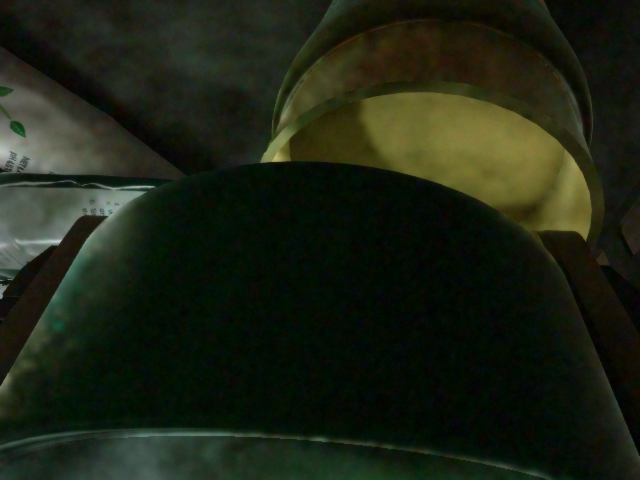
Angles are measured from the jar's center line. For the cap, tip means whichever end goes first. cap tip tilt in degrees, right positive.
-9
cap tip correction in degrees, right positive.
9
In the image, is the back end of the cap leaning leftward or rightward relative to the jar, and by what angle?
Rightward, 9°
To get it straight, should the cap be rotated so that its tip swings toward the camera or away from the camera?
Toward the camera
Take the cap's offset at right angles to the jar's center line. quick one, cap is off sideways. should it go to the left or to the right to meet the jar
to the right
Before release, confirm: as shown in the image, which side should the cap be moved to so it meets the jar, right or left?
Right
